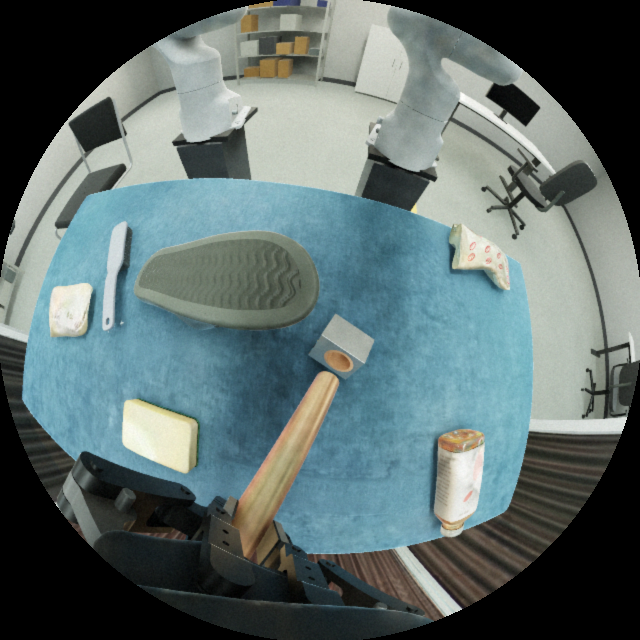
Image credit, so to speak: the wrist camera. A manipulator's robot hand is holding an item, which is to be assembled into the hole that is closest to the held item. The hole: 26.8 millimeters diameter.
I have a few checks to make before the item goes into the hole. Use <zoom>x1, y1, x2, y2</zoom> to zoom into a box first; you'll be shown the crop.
<zoom>220, 320, 380, 480</zoom>
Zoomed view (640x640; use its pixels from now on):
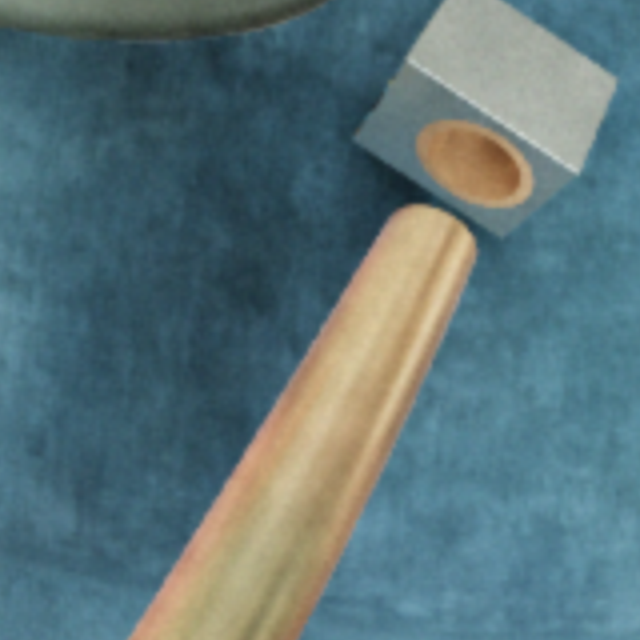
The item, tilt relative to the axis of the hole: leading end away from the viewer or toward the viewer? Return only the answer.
Away
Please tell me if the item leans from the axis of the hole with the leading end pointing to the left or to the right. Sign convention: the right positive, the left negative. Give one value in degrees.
-2
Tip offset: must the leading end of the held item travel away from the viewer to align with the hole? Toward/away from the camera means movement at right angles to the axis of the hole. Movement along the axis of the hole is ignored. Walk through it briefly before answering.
Leading end at (431, 240), hole at (473, 165)
Gap along the axis ≈ 29.1 mm
Pushed straight in, it lands at (478, 156)
Its miss has a component of 10.3 px toward the viewer
Scale that way ≈ 2.25 px/mm
Offset = 10.3 / 2.25 = 4.6 mm
Answer: Yes
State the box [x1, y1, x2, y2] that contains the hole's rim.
[427, 129, 521, 199]
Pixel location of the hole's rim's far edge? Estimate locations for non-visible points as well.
(460, 190)
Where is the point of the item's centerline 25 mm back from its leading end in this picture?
(394, 313)
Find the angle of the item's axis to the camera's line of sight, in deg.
48
